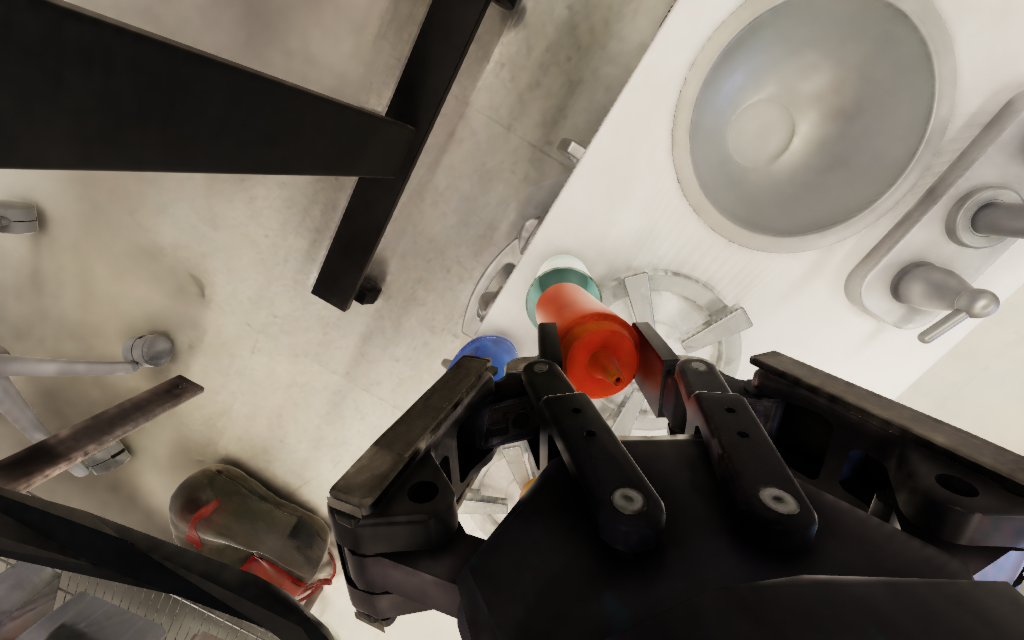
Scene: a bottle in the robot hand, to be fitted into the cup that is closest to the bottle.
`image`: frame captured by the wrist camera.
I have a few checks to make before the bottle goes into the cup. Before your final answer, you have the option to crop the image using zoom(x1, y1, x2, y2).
zoom(440, 220, 710, 490)
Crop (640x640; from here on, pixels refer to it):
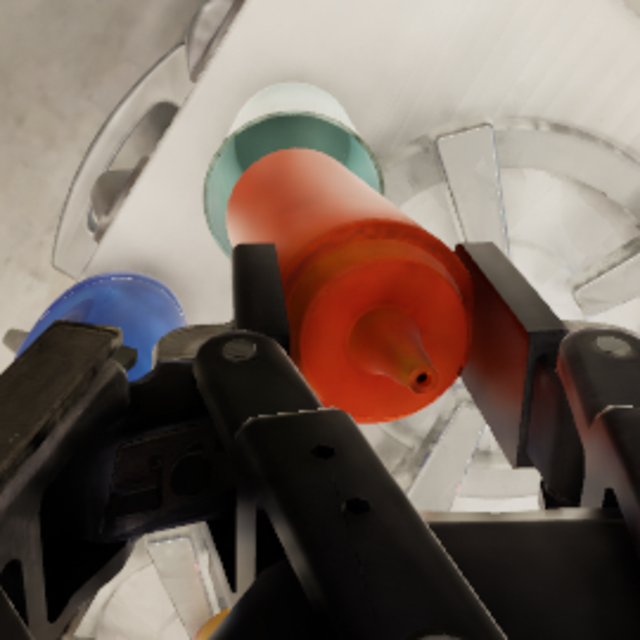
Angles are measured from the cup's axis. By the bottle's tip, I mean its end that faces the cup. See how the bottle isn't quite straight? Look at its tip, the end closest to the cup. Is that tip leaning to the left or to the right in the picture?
Left
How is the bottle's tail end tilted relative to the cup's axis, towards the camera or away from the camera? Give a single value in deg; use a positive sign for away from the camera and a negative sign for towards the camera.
-5
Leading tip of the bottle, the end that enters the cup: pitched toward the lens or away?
Away
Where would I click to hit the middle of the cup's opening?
[293, 200]
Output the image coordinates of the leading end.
[294, 216]
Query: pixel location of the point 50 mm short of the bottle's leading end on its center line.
[333, 269]
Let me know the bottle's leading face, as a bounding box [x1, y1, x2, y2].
[225, 147, 362, 281]
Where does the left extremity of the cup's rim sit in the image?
[206, 202]
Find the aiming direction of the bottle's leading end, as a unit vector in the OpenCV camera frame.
[-0.03, -0.23, 0.97]
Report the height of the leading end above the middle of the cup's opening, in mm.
11.8 mm
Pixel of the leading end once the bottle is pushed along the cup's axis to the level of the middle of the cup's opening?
[294, 202]
